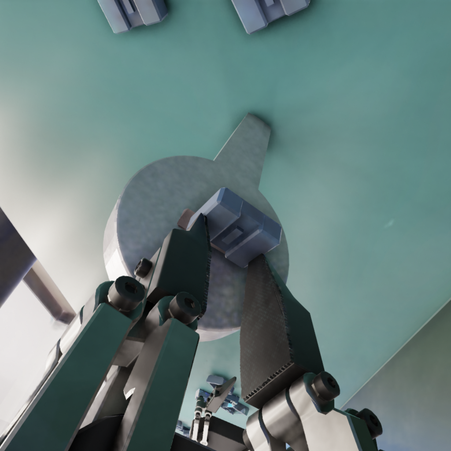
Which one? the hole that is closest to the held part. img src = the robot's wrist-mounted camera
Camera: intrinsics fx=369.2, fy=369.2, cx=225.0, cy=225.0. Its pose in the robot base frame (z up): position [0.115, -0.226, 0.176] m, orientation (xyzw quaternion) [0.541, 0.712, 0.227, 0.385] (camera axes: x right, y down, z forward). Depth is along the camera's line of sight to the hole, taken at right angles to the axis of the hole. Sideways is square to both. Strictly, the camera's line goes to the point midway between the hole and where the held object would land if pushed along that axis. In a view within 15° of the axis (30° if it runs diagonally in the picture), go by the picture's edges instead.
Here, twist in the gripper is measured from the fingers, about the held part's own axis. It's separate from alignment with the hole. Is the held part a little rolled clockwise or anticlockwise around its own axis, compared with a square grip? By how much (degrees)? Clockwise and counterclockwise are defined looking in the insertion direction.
Anticlockwise, 0.6°

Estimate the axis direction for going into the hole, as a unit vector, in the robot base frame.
[0.93, -0.38, 0.00]

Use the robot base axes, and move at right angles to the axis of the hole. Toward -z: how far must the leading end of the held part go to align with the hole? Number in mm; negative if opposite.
4.7

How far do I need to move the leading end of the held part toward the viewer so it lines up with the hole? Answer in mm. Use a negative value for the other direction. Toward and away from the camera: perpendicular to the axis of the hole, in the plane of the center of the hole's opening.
-3.4

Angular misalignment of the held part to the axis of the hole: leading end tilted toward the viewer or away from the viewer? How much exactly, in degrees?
Toward, 8.6°

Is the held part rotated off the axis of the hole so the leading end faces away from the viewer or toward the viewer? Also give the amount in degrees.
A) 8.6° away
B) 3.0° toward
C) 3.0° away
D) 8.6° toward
D

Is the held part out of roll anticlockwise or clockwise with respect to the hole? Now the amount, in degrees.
Anticlockwise, 1.9°
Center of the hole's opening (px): (211, 234)
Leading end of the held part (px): (216, 243)
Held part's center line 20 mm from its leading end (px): (246, 219)
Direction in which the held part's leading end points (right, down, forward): [-0.57, 0.48, 0.67]
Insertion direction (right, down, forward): [-0.46, 0.44, 0.77]
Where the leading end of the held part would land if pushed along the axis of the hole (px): (213, 246)
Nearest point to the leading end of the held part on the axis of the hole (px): (214, 231)
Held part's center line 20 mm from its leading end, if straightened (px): (241, 221)
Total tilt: 8.9°
